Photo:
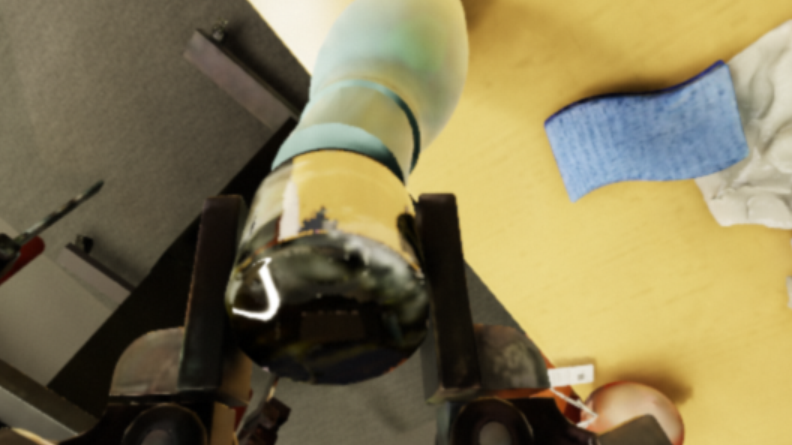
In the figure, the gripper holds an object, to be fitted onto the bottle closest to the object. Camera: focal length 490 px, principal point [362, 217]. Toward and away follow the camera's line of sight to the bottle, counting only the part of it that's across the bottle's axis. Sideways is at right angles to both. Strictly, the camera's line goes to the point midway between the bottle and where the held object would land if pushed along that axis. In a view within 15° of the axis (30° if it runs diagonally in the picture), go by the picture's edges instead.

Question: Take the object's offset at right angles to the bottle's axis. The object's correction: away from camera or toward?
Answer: Toward the camera.
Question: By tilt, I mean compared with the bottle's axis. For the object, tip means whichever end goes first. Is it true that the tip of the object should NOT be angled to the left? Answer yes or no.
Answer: yes
